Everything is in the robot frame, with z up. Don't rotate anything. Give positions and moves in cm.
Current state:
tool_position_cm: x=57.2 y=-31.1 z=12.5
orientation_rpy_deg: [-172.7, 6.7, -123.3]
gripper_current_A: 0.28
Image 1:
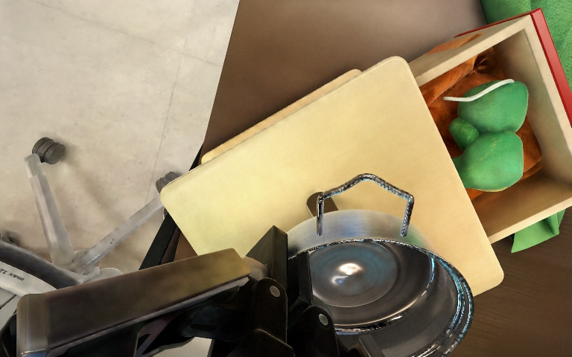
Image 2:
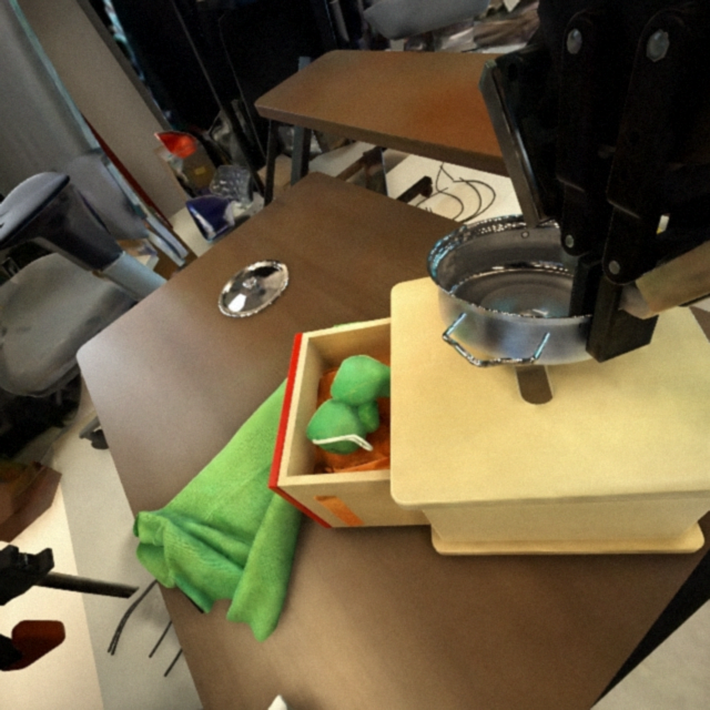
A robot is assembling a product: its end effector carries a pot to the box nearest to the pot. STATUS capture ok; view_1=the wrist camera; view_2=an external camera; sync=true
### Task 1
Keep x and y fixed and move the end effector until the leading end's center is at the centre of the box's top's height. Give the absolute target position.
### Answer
x=57.2 y=-31.1 z=10.5
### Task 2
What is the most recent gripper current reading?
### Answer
0.28 A
